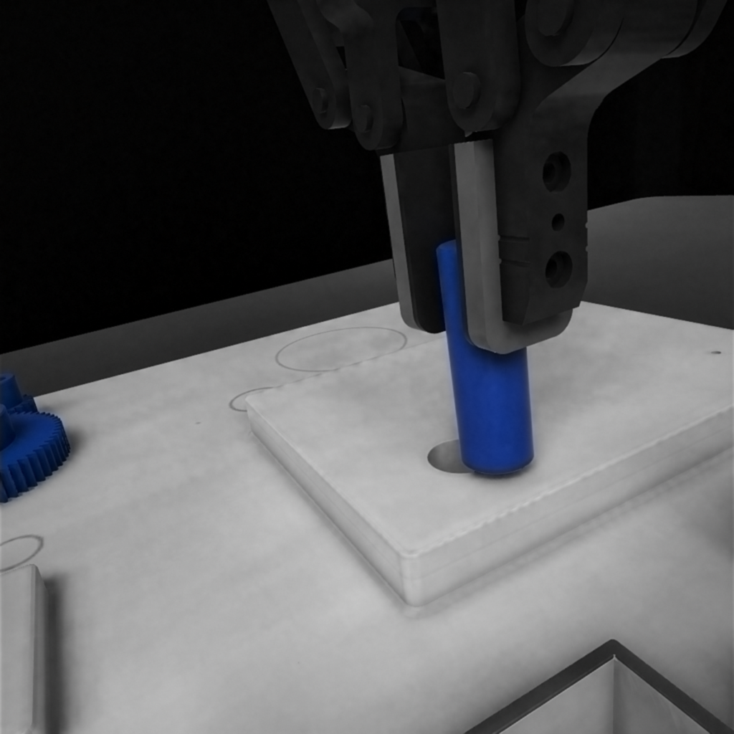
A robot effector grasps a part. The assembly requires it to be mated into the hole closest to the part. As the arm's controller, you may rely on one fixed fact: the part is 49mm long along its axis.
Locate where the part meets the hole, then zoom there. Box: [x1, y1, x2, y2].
[380, 290, 650, 560]
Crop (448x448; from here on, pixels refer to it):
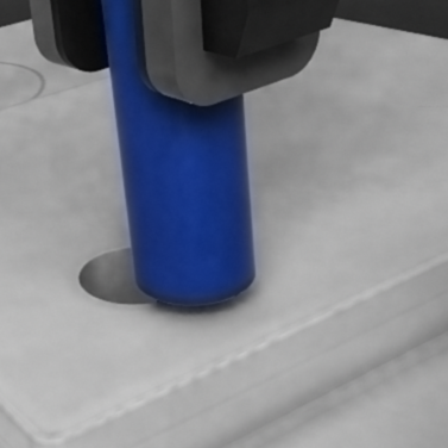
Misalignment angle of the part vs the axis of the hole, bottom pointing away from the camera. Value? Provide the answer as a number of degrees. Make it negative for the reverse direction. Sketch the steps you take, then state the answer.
If it were straight, the part would be seen about 61° from end-on
It's seen about 60° from end-on
Its tail end leans 61 - 60 = 1° closer to the camera, so its bottom points farther from the camera
So: 1
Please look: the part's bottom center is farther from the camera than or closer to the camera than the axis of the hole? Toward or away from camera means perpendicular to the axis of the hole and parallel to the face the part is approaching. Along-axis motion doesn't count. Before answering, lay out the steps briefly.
Bottom at (194, 276), hole at (137, 273)
Gap along the axis ≈ 2.9 mm
Pushed straight in, it lands at (195, 294)
Its miss has a component of 24.1 px closer to the camera
Scale that way ≈ 3.55 px/mm
Offset = 24.1 / 3.55 = 6.8 mm
So: Closer
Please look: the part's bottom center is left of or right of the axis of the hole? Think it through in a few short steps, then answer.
Bottom at (194, 276), hole at (137, 273)
Gap along the axis ≈ 2.9 mm
Pushed straight in, it lands at (195, 294)
Its miss has a component of 57.0 px right
Scale that way ≈ 7.15 px/mm
Offset = 57.0 / 7.15 = 8.0 mm
So: Right
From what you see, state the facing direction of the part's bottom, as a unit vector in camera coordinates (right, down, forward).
[0.16, 0.93, 0.34]
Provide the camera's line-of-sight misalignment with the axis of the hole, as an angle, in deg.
61°
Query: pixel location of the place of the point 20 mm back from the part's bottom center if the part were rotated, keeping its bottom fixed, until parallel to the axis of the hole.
(186, 140)
